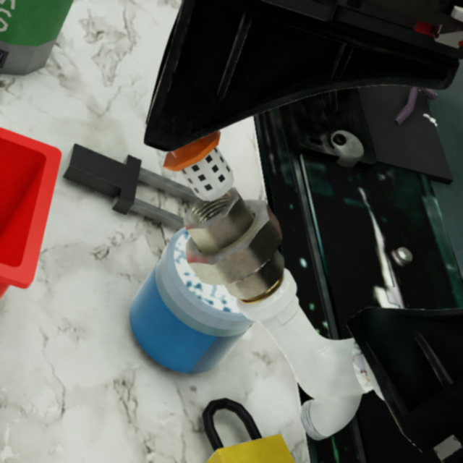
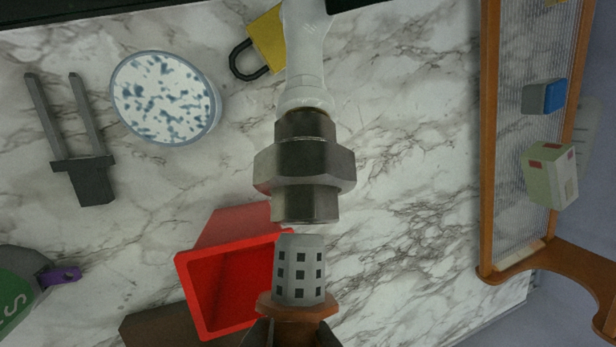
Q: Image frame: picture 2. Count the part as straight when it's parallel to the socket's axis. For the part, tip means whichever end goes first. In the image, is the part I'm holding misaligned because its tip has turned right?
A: Yes

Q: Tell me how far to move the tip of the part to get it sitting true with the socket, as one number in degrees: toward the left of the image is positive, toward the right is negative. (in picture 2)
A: 4°

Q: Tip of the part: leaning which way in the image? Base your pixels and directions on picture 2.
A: Right

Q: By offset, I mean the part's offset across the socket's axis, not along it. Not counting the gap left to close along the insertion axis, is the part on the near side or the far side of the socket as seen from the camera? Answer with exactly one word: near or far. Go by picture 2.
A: near

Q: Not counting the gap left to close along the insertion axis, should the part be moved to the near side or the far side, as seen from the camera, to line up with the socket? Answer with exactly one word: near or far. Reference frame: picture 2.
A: far

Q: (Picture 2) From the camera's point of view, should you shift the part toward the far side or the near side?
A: The far side

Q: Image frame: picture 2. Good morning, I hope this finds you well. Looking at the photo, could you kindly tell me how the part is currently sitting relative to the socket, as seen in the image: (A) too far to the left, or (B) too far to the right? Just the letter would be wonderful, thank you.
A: A

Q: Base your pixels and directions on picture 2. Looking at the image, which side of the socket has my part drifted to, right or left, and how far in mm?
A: Left, 2.1 mm

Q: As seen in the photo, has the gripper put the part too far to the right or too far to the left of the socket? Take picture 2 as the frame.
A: It has put it too far to the left.
